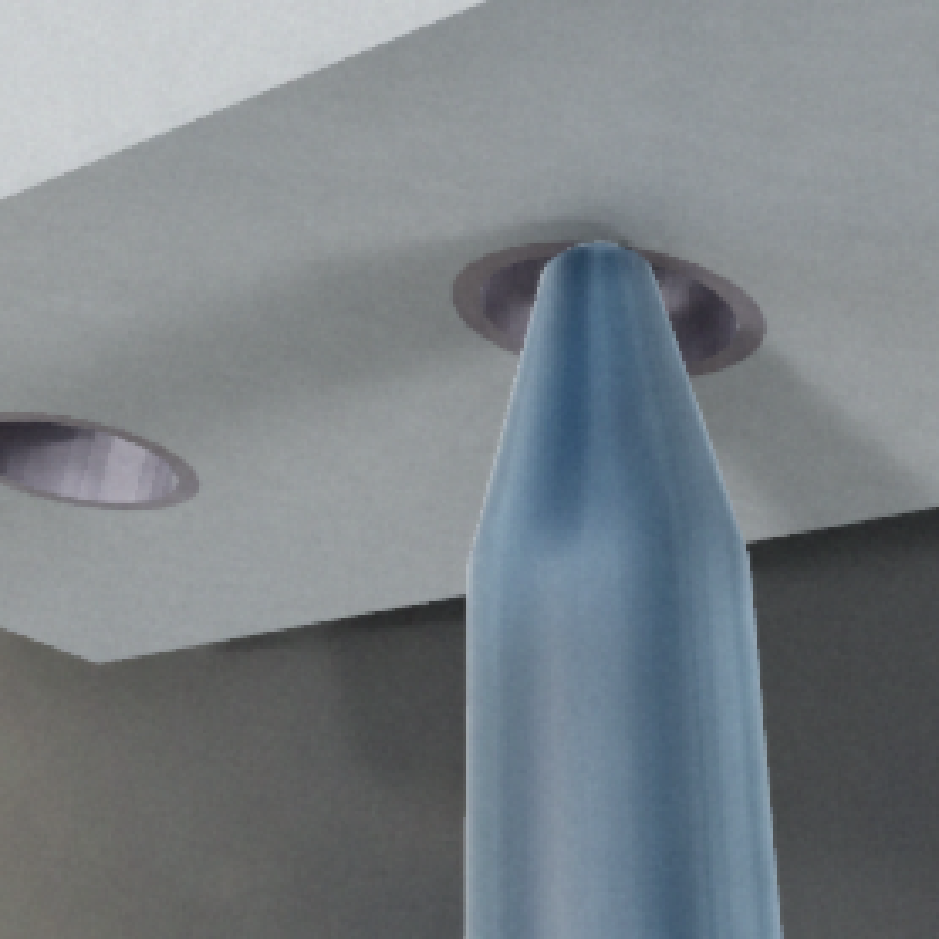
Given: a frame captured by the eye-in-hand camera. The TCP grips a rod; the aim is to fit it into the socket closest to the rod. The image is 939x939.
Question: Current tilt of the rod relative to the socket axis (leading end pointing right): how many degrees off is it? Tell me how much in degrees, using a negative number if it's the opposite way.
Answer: -8
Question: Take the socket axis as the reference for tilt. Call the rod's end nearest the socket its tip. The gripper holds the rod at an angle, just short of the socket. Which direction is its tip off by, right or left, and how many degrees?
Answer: Left, 8 degrees
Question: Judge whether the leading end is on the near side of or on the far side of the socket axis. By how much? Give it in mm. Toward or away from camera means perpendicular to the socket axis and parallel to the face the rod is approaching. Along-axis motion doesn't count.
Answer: 11.3 mm to the near side
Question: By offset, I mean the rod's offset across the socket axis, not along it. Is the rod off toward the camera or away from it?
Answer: toward
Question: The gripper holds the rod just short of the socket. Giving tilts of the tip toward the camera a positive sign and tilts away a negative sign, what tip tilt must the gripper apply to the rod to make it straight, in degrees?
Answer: +9°
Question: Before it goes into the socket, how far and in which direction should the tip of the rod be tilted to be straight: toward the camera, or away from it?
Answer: 9° toward the camera
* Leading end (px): [596, 261]
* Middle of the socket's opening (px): [607, 314]
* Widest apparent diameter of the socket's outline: 260 px
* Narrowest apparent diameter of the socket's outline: 109 px
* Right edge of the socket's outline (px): [737, 331]
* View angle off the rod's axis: 56°
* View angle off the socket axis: 66°
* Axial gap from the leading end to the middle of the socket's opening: 1.9 mm
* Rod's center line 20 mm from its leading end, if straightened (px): [551, 603]
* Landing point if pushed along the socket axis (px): [600, 232]
